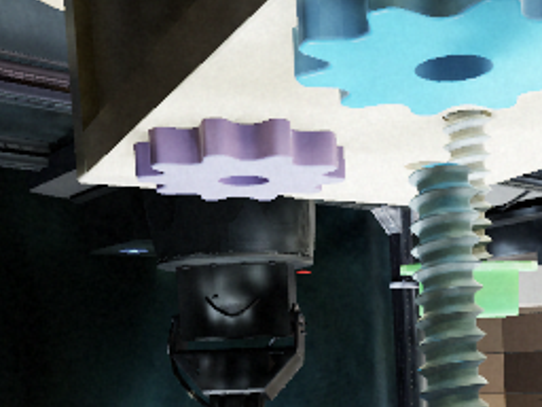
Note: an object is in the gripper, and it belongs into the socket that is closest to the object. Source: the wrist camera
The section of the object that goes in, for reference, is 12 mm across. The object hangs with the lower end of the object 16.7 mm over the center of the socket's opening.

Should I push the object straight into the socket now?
Not yet. Tilt the object's tail end 4° away from the camera, pivoting on its leading end. Move the object 3.1 mm right and 2.0 mm away from the camera. Then push it straight in.
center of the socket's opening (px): [453, 69]
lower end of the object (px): [439, 170]
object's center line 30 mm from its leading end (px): [448, 349]
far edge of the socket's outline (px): [453, 82]
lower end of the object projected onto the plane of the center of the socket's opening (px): [435, 66]
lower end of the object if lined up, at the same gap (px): [457, 171]
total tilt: 4°
